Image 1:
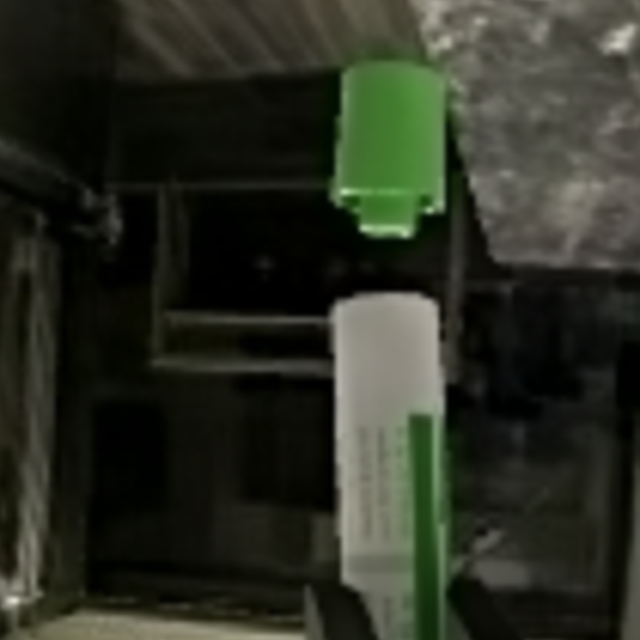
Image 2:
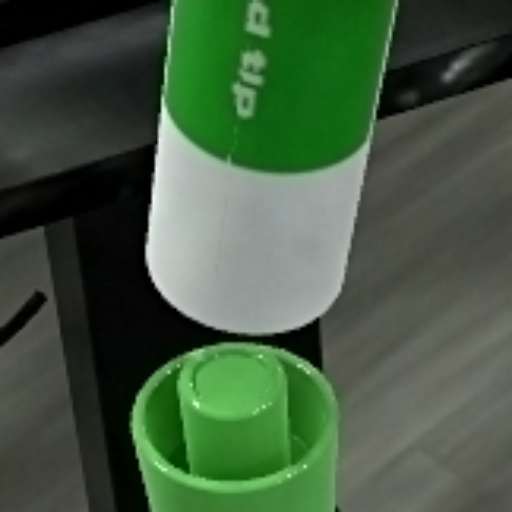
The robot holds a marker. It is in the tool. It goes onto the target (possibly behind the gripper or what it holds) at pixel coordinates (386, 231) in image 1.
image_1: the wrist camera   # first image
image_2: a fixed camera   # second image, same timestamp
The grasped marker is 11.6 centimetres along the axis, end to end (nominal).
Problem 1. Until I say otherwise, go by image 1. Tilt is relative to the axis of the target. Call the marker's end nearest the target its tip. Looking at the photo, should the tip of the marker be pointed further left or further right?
It should be pointed further right.

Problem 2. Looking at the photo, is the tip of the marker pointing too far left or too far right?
It's pointing too far left.

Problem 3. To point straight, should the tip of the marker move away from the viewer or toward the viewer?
toward

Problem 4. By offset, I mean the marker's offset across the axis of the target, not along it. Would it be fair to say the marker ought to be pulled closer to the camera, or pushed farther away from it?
pushed

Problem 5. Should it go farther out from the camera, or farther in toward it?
Farther out from the camera, 2.0 mm.
